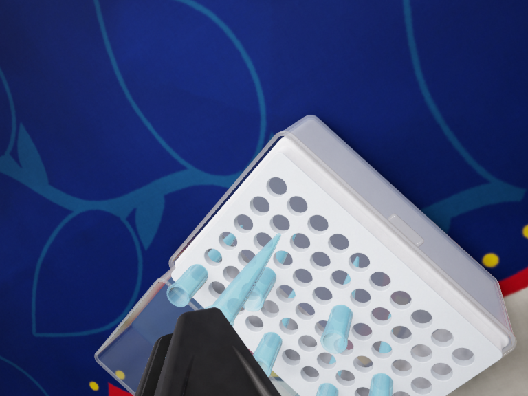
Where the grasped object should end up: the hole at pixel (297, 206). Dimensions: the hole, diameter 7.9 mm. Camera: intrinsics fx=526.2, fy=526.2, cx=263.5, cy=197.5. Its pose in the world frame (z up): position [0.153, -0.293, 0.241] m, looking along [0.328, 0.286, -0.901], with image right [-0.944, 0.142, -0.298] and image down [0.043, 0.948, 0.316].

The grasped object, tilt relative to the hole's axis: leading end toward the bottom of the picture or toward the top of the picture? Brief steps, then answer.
Leading end at (279, 234)
30 mm back along its center line: (248, 277)
If it were straight, that would be at (251, 273)
The difference has a component of 4.2 px toward the bottom of the picture
At about 3.04 px/mm, that's 4.2 / 3.04 = 1.4 mm
Its rear end leans asin(1.4 / 30) = 3° that way, so its leading end points toward the top of the picture
Answer: up

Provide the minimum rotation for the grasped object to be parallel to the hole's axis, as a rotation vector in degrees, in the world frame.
[2, -2, 0]

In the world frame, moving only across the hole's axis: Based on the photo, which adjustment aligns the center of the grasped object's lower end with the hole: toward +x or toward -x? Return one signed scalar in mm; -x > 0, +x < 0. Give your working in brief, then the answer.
Move to the right ≈ 1.5 mm, along [-0.99, 0.15, 0.00]
Move toward the bottom of the picture ≈ -3.8 mm, along [0.15, 0.99, 0.00]
x: 1.5 × -0.99 + -3.8 × 0.15 = -2.1 mm
Answer: 2.1

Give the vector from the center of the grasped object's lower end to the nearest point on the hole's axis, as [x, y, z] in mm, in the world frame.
[-2.0, -3.6, 0.0]

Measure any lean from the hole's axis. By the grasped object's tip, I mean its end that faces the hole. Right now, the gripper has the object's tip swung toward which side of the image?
Right

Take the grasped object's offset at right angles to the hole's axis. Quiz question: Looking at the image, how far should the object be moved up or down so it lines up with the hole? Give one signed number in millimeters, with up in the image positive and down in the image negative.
+3.8 mm
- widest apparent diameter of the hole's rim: 21 px
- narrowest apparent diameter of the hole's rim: 19 px
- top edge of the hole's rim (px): (297, 196)
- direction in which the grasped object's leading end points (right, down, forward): [0.33, -0.36, 0.88]
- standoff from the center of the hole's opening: 19.3 mm
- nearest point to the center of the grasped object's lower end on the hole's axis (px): (283, 225)
